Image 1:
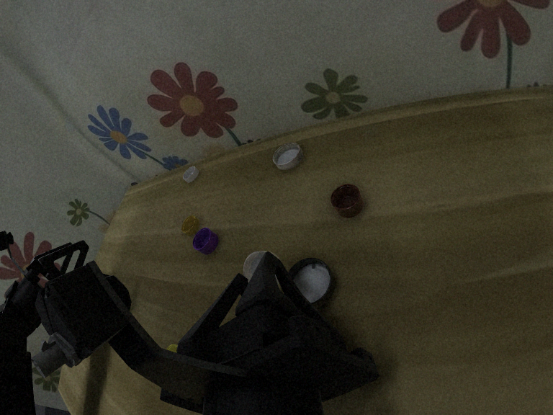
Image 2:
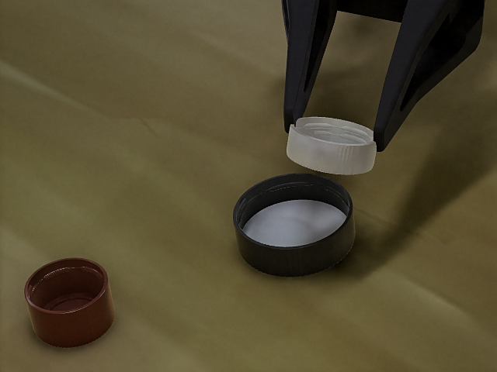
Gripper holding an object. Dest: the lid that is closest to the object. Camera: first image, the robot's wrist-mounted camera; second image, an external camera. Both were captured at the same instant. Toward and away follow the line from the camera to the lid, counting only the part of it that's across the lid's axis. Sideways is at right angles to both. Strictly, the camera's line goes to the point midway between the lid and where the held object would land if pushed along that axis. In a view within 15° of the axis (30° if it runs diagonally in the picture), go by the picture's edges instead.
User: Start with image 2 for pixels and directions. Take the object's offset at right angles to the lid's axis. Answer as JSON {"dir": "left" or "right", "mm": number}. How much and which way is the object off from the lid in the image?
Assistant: {"dir": "right", "mm": 15}
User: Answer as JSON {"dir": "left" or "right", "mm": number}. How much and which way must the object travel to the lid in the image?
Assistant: {"dir": "left", "mm": 15}
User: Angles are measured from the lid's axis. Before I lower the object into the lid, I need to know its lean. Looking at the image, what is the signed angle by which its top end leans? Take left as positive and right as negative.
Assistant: -16°
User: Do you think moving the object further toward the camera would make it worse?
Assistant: Yes
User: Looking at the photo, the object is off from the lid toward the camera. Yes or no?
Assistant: Yes
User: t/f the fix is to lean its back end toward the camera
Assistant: true
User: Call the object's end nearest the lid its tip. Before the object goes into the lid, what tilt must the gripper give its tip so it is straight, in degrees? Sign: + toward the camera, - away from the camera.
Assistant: -19°
